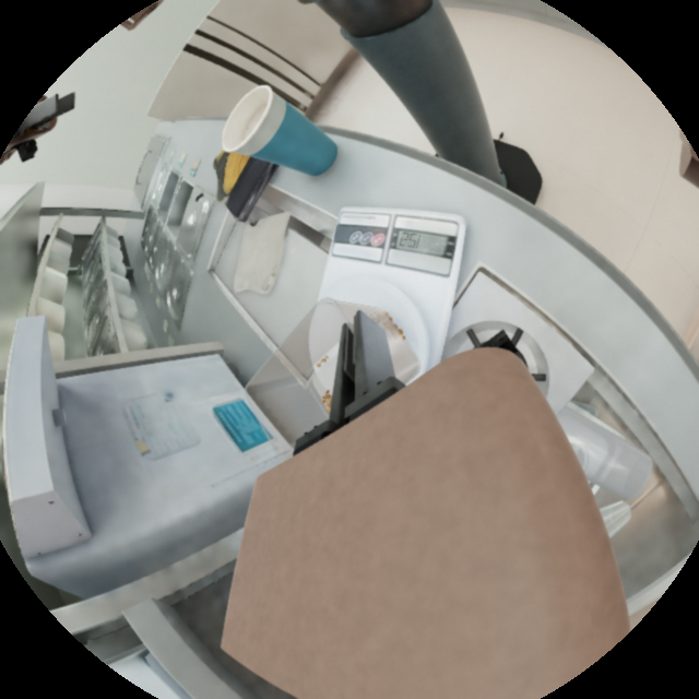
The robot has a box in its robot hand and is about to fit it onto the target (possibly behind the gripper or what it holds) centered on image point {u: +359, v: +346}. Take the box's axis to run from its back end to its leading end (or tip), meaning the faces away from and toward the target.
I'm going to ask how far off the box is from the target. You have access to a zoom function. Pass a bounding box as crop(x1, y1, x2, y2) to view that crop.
crop(220, 270, 530, 580)
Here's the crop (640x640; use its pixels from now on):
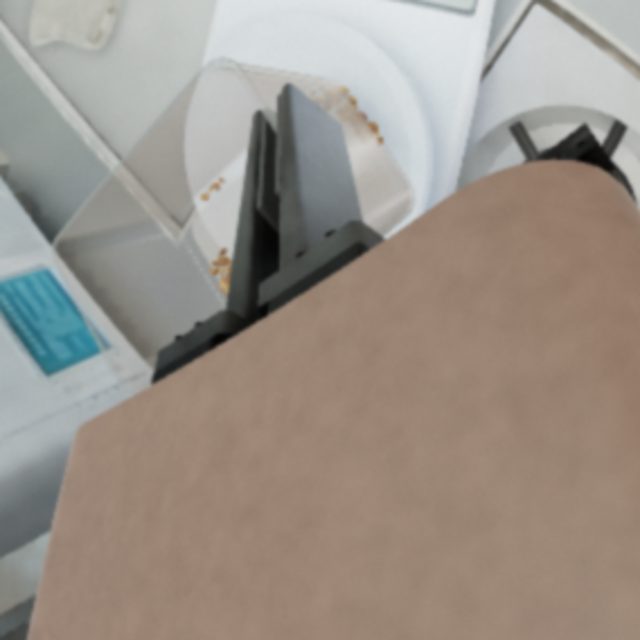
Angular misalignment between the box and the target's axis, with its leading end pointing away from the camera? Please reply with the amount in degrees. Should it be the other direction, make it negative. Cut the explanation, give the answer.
0
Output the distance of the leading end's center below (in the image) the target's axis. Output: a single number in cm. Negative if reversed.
+2.47
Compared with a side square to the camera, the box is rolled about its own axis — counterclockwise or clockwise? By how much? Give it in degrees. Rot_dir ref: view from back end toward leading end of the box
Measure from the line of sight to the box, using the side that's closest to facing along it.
Counterclockwise, 15°
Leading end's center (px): [281, 212]
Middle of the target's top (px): [289, 157]
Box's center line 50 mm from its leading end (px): [217, 235]
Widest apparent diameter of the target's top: 283 px
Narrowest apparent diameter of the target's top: 240 px
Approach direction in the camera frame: [0.56, -0.11, 0.82]
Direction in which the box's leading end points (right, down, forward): [0.55, -0.12, 0.83]
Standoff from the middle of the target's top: 1.02 cm
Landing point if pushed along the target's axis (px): [293, 208]
